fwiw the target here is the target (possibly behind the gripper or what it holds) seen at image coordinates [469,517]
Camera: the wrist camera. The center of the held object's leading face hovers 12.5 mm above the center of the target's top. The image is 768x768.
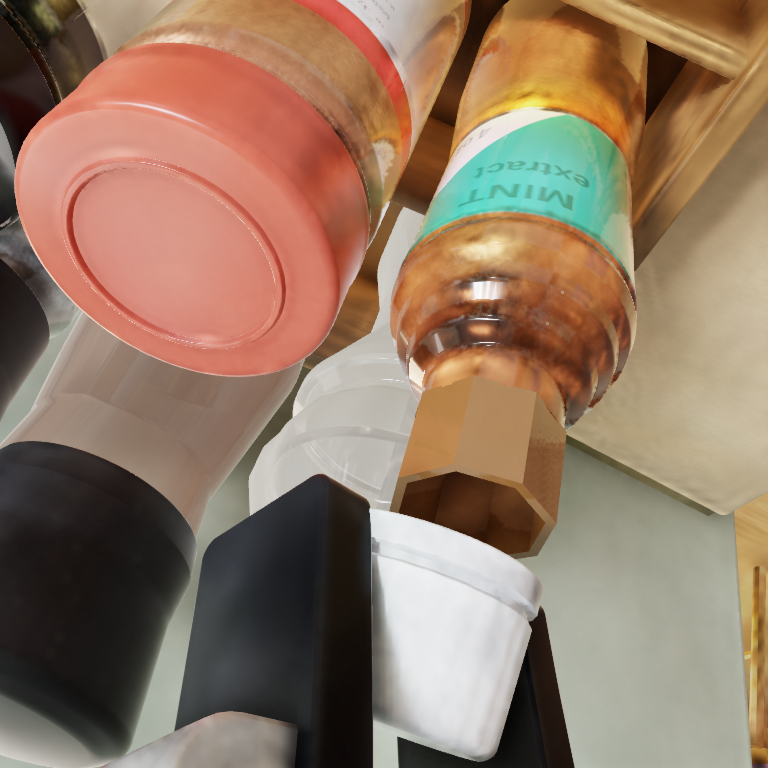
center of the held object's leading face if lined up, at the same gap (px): (453, 596)
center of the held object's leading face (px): (424, 554)
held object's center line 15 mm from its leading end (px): (387, 677)
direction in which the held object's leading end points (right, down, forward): [0.31, -0.85, 0.42]
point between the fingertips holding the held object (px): (384, 572)
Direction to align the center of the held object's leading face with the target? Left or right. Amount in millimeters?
right, 4.7 mm
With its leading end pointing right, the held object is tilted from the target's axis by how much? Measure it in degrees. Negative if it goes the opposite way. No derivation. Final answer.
3.9
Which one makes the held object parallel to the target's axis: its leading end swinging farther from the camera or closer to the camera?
farther
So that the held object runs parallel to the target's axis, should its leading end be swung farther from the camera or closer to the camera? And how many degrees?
farther, 15.8°
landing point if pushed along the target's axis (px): (443, 474)
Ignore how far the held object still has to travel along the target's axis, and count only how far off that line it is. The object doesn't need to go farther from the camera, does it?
Yes, it does.
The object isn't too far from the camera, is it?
No, it isn't.
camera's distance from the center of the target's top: 11.1 cm
